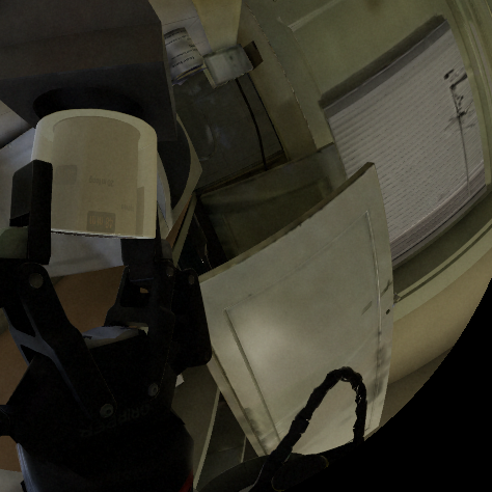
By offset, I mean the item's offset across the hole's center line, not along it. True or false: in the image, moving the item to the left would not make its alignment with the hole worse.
True
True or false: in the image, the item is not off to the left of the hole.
True
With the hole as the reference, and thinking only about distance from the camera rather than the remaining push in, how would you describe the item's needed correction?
Further from the camera
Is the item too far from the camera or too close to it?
Too close to the camera, by 7.6 mm.
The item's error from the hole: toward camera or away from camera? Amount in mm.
Toward camera, 7.6 mm.
